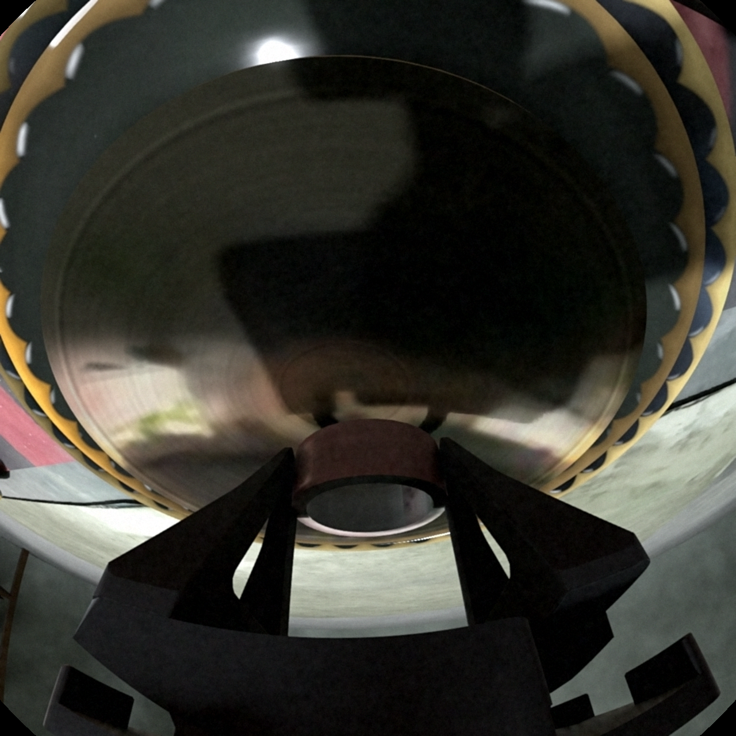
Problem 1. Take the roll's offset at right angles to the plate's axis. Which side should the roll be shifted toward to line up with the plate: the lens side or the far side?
the lens side

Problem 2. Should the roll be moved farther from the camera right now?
No

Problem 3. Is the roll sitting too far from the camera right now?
Yes

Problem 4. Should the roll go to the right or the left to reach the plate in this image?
The left

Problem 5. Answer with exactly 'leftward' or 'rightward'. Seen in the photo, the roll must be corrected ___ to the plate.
leftward
